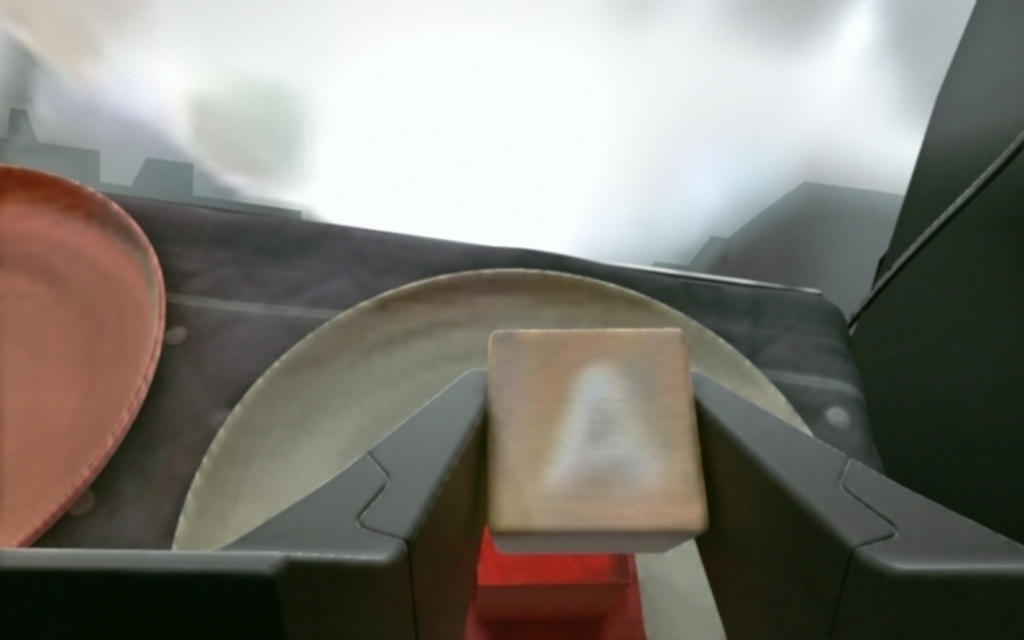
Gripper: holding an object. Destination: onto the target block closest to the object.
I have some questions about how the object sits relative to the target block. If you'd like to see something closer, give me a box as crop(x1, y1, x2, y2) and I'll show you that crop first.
crop(300, 190, 750, 640)
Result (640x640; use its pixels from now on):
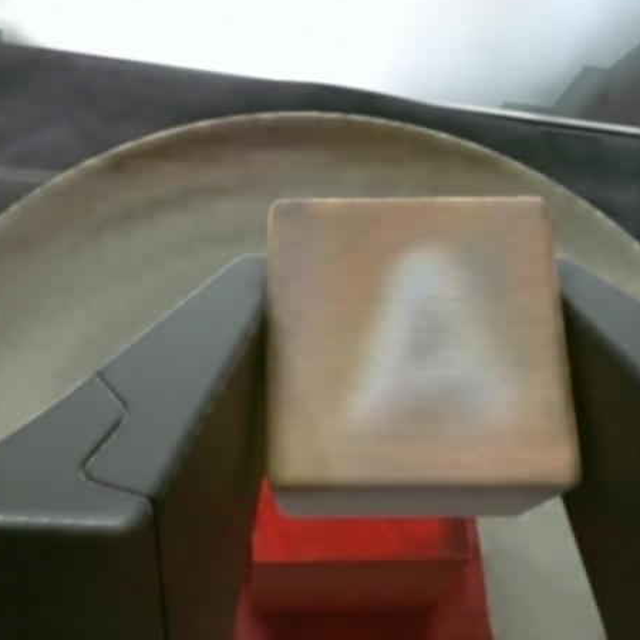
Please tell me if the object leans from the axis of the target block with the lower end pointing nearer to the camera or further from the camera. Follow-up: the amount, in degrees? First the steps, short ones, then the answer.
Lower end at (395, 395)
20 mm back along its center line: (408, 355)
If it were straight, that would be at (421, 318)
The difference has a component of 36.9 px nearer to the camera
At about 8.17 px/mm, that's 36.9 / 8.17 = 4.5 mm
Its top leans asin(4.5 / 20) = 13° that way, so its lower end points further from the camera
Final answer: Further, 13°
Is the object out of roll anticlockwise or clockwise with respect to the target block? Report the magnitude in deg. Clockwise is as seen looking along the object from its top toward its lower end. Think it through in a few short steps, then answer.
Across its lower end, its midline runs from (279, 396) to (512, 394)
Matched to the target block, that would run from (279, 398) to (512, 392)
So it's rolled about 1° clockwise
Final answer: Clockwise, 1°
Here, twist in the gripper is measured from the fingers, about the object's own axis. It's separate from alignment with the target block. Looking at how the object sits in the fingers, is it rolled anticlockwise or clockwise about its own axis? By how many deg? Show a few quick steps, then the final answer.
Across its lower end, its midline runs from (279, 396) to (512, 394)
Square in the fingers, that would run from (279, 394) to (512, 396)
So it's rolled about 1° anticlockwise
Final answer: Anticlockwise, 1°
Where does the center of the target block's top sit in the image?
(356, 453)
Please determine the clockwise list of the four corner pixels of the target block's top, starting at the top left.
(253, 358), (446, 359), (472, 560), (251, 562)
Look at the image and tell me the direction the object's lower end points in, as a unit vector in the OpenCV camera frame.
[0.02, 0.42, 0.91]
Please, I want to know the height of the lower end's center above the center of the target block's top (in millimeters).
22.1 mm
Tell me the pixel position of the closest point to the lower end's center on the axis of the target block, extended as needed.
(375, 388)
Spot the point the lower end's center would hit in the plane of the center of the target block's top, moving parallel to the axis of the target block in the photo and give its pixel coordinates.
(374, 459)
